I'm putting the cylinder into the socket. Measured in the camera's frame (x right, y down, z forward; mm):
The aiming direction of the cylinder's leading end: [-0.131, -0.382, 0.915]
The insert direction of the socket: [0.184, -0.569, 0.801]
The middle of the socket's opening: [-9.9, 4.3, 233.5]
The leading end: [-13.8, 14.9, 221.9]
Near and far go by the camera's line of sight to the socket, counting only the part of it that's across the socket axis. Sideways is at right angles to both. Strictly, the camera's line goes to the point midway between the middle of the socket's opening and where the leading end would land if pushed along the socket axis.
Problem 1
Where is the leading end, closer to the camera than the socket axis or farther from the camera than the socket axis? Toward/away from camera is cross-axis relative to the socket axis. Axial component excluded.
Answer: Farther
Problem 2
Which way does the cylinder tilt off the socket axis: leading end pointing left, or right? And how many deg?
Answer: 13 degrees left
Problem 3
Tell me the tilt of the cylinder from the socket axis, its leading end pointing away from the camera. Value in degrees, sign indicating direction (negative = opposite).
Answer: 18
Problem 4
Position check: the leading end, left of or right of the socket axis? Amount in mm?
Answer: 0.3 mm left
